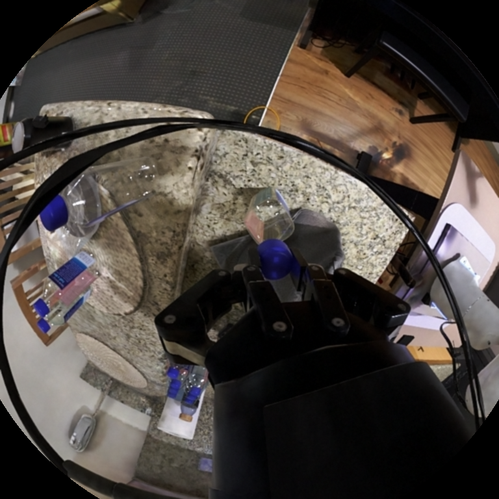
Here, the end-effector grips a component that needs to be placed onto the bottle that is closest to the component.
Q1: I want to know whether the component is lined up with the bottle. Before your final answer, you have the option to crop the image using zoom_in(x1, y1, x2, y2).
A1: zoom_in(220, 200, 320, 300)
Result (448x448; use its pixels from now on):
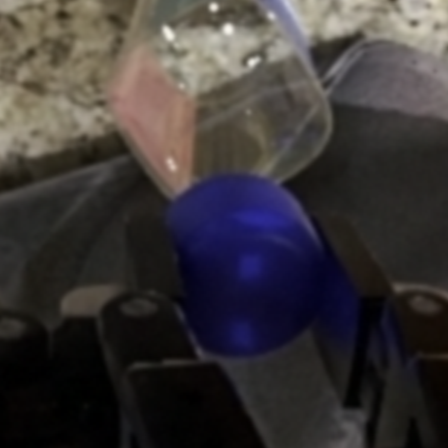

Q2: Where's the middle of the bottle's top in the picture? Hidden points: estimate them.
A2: (219, 169)

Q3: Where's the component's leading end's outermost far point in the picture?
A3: (230, 315)

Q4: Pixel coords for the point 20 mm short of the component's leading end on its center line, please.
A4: (250, 296)

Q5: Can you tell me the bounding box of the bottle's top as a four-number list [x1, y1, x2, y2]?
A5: [170, 124, 267, 213]

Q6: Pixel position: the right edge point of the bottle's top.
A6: (267, 169)

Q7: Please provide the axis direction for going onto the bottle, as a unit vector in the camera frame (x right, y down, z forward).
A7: [0.10, -0.45, 0.89]

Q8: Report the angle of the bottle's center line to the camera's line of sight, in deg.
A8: 23 degrees

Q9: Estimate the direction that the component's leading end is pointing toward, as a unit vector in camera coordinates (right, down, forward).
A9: [-0.07, -0.42, 0.91]

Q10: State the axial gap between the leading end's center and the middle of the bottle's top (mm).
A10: 61.7 mm

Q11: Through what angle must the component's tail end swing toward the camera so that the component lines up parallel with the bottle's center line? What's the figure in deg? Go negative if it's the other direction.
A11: -2

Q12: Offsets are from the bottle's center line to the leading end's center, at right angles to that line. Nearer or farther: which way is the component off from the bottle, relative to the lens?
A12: Nearer

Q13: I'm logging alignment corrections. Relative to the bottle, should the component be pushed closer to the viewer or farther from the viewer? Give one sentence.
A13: It should be pushed farther from the viewer.

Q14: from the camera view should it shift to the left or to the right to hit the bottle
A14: to the left

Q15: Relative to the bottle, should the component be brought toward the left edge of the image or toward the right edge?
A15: It should be brought toward the left edge.

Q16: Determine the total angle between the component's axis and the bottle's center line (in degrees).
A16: 10 degrees
